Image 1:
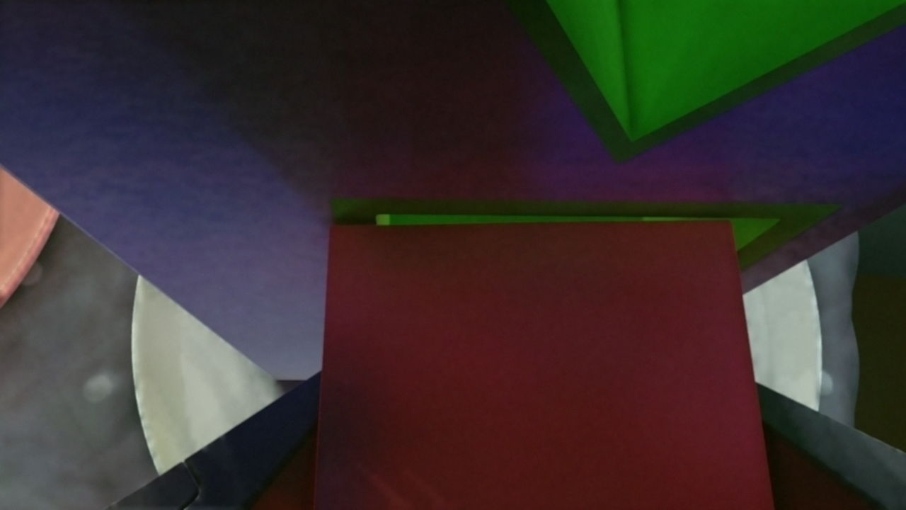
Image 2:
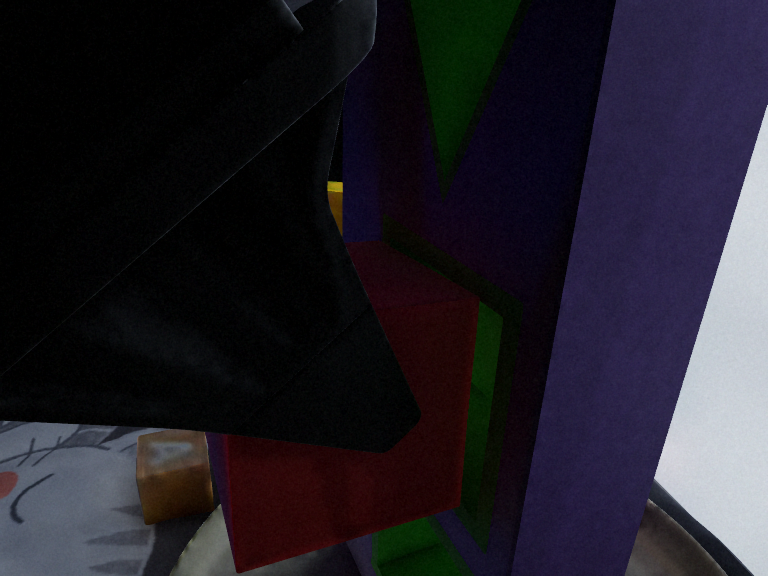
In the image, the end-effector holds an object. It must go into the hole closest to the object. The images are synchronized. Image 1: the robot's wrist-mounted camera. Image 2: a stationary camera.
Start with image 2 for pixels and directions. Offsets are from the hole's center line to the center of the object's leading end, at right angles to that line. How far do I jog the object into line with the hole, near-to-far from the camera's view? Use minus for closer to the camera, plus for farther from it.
-3.6 mm
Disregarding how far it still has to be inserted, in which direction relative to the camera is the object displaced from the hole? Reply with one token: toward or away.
away
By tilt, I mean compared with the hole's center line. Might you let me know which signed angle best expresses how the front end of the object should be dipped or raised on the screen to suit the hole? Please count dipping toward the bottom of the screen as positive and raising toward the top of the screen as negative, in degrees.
-1.9°
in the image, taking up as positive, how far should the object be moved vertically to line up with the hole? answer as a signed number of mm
-2.5 mm
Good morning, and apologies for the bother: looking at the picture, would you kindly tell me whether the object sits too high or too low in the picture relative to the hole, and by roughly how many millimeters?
Too high, by 2.5 mm
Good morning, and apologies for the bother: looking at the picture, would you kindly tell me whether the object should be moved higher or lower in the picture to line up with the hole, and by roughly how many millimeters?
Lower, by 2.5 mm
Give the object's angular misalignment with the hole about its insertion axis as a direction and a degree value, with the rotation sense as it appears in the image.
anticlockwise 4.7 deg
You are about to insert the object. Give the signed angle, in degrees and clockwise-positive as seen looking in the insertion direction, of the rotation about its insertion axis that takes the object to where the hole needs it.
+4.7°
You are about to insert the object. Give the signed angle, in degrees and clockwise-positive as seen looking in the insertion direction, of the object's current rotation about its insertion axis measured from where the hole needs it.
-4.7°
